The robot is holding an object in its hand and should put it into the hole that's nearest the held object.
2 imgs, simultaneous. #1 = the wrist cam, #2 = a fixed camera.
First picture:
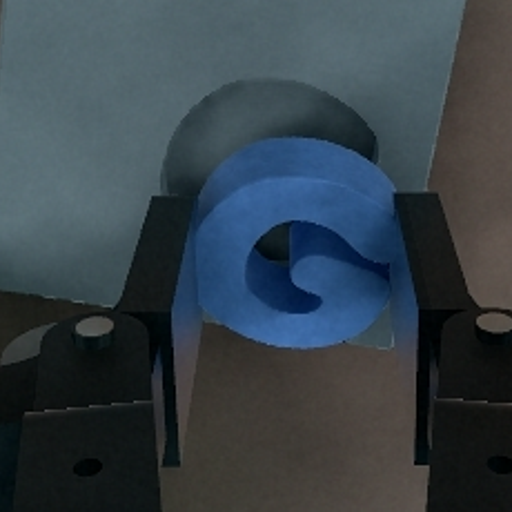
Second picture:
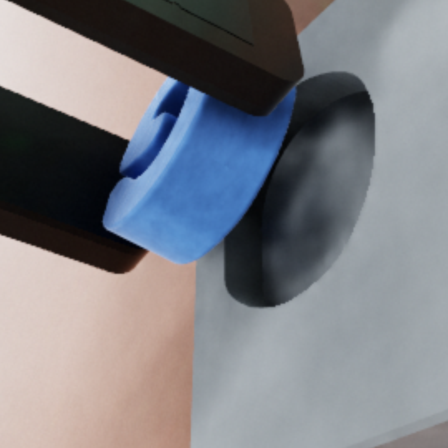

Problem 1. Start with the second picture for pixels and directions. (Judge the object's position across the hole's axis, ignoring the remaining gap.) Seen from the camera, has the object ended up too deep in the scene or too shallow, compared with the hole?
Too deep
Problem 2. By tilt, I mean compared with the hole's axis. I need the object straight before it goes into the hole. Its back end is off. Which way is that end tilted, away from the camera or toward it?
Away from the camera.
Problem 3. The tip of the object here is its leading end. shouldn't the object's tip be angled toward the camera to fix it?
no
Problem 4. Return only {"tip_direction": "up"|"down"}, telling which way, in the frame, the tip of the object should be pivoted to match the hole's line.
{"tip_direction": "up"}
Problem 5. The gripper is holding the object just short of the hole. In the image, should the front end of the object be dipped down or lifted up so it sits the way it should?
up
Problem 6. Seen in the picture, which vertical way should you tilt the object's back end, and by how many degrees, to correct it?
Down, 7°
